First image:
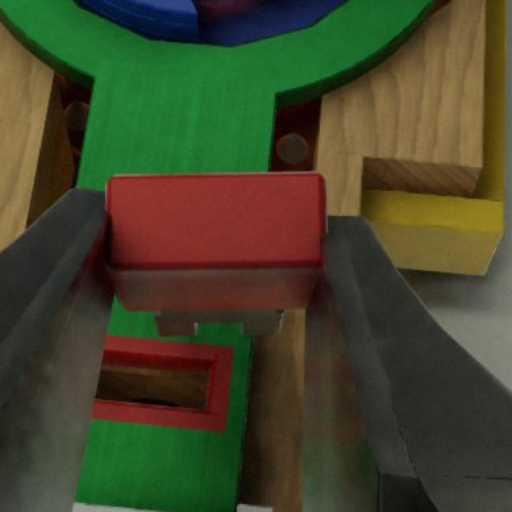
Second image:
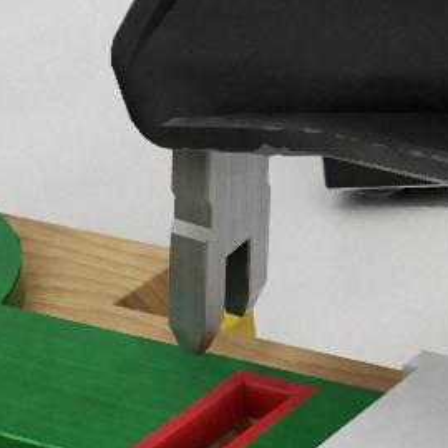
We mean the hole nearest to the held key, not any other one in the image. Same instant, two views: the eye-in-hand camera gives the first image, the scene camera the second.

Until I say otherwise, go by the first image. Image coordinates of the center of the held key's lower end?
[218, 322]
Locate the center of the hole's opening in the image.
[145, 380]
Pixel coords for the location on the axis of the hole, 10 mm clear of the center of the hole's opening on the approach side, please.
[141, 356]
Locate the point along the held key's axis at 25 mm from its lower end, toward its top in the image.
[217, 280]
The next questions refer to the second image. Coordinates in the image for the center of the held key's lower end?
[217, 331]
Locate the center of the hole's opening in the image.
[224, 420]
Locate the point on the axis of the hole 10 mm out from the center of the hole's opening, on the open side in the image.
[215, 345]
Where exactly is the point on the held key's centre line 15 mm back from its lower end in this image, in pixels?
[221, 222]
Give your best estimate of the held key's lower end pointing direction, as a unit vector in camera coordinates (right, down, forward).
[-0.05, 0.88, 0.48]
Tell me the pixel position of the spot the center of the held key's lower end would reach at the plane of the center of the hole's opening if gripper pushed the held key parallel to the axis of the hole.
[222, 375]
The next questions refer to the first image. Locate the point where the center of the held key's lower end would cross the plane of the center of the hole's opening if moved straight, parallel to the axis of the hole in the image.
[219, 338]
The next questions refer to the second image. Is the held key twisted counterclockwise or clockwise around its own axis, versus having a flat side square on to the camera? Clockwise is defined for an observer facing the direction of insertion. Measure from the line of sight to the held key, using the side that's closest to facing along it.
clockwise
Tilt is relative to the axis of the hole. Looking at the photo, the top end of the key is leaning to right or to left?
right
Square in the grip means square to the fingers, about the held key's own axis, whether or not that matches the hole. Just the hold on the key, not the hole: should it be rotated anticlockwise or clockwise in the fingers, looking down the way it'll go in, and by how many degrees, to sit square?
Clockwise, 7°
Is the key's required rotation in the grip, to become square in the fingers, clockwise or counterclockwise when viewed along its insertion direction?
Clockwise
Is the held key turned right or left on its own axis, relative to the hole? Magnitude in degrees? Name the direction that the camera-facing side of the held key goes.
7° right
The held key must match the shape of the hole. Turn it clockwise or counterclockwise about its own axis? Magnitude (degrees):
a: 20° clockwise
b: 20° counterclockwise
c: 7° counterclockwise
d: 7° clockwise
d
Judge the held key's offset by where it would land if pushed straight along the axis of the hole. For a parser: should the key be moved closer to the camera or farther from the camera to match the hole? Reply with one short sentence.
It should be moved closer to the camera.
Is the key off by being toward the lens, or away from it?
Away from the lens, 11.7 mm.
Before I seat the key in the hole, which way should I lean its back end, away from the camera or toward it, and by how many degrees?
Away from the camera, by 5 degrees.
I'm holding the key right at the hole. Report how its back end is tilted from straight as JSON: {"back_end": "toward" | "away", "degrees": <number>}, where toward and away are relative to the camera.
{"back_end": "toward", "degrees": 5}
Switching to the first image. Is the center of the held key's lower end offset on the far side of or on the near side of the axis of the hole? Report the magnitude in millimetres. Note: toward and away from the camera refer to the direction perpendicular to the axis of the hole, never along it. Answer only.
5.2 mm to the far side
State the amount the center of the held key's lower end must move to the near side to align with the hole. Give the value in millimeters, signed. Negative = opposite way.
5.2
